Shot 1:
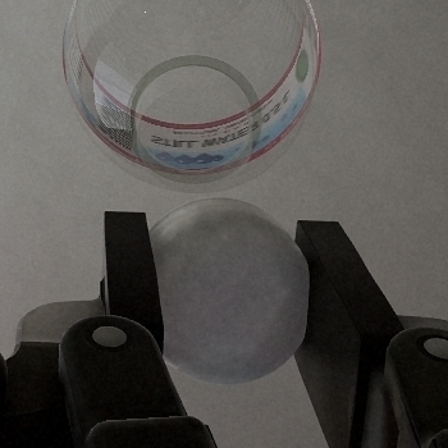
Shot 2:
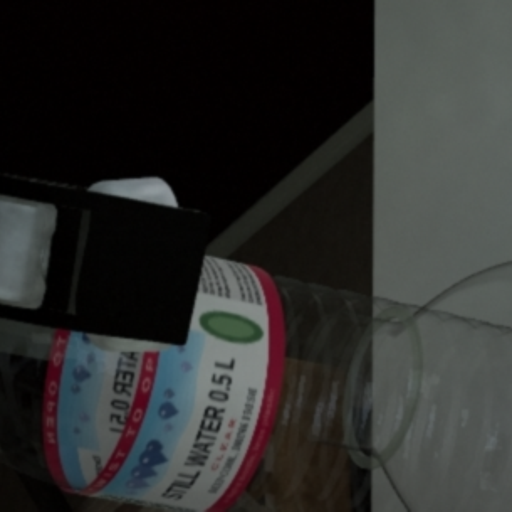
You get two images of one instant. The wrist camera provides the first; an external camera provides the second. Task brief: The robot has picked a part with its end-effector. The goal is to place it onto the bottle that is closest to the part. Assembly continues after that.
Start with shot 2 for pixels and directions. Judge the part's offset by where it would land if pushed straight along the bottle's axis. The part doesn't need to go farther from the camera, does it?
No, it doesn't.
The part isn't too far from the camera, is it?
Yes, it is.
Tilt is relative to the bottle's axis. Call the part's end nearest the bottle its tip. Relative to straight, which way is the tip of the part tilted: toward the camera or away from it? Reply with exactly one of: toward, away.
toward
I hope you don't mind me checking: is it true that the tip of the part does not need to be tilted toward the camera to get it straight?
Yes
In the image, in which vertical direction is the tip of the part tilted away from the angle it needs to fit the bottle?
Up
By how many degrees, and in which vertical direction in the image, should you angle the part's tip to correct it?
14° down
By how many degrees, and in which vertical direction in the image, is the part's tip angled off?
14° up
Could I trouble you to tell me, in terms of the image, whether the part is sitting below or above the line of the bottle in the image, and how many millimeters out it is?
Above, 13 mm
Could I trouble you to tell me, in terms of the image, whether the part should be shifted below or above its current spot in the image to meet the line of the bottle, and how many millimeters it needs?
Below, 13 mm
